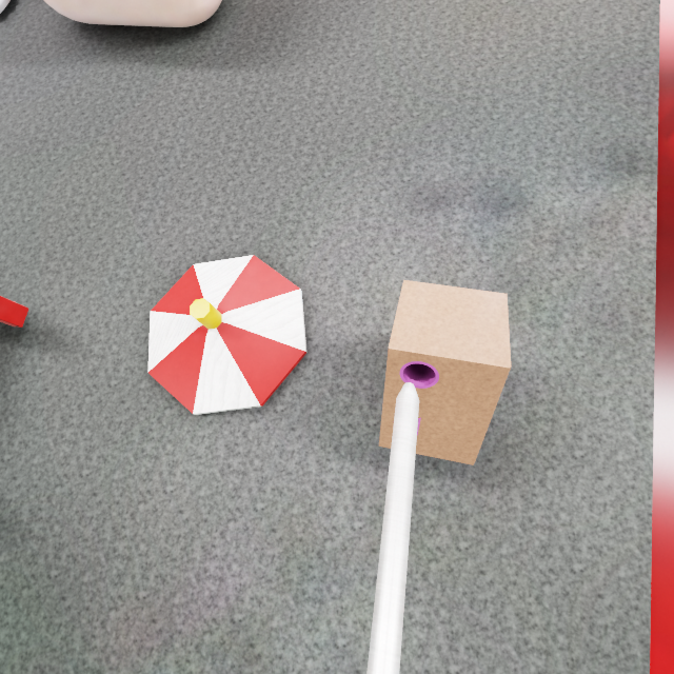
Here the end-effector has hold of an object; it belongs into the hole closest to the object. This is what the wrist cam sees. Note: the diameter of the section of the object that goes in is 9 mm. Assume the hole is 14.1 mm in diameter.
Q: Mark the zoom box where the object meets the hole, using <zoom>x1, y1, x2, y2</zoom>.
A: <zoom>320, 310, 470, 460</zoom>
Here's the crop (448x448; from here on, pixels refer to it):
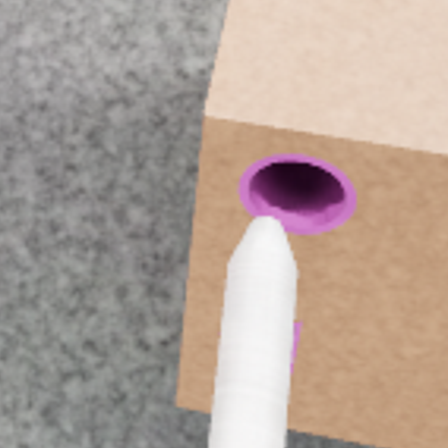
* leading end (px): (266, 223)
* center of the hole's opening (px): (296, 195)
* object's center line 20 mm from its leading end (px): (254, 359)
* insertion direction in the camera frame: [0.24, -0.67, 0.71]
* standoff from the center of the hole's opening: 0.0130 m
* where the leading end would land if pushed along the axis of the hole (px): (278, 155)

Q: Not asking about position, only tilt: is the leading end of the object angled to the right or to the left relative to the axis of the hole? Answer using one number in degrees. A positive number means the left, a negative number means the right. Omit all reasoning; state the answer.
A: 3

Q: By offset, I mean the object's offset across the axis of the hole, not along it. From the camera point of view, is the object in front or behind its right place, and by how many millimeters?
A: In front, 7.6 mm

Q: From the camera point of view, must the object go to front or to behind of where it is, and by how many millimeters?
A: To behind, 7.6 mm

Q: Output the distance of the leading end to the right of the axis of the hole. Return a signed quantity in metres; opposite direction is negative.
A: -0.0035

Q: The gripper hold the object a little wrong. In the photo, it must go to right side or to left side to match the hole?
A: Right side

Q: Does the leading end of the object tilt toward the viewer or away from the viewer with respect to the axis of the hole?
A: toward

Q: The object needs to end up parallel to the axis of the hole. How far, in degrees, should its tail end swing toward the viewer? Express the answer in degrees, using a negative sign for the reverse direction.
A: 11
